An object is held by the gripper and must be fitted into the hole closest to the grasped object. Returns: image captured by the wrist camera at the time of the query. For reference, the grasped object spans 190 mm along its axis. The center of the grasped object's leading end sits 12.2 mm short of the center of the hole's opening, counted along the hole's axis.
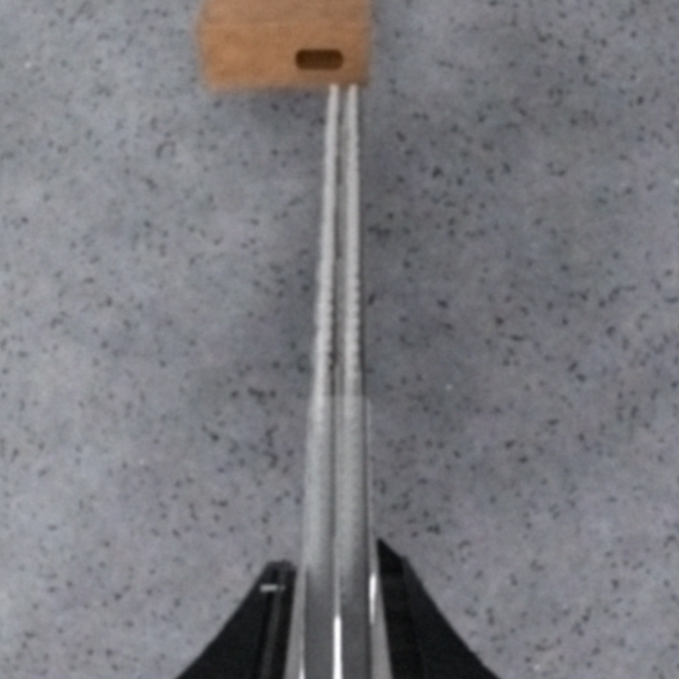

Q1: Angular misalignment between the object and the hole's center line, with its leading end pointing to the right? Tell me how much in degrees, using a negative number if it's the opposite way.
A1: -1
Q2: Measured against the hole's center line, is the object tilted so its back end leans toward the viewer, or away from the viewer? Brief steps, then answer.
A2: If it were straight, the object would be seen about 39° from end-on
It's seen about 47° from end-on
Its back end leans 47 - 39 = 8° away from the viewer, so its leading end points toward the viewer
Final answer: away
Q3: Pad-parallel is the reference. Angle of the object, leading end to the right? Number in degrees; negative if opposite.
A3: 0
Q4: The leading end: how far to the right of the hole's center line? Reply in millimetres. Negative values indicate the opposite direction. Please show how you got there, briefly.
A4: Leading end at (344, 88), hole at (319, 59)
Gap along the axis ≈ 12.2 mm
Pushed straight in, it lands at (346, 59)
Its miss has a component of 27.3 px to the right
Scale that way ≈ 4.11 px/mm
Offset = 27.3 / 4.11 = 6.6 mm
Final answer: 6.6
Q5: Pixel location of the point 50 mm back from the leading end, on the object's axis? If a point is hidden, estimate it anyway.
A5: (340, 271)
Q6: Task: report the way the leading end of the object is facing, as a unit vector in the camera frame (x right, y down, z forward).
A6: [0.00, -0.98, 0.18]
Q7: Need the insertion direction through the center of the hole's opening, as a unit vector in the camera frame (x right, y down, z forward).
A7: [0.01, -0.95, 0.32]
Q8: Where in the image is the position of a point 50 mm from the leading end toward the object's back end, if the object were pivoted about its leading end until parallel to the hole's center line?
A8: (336, 250)
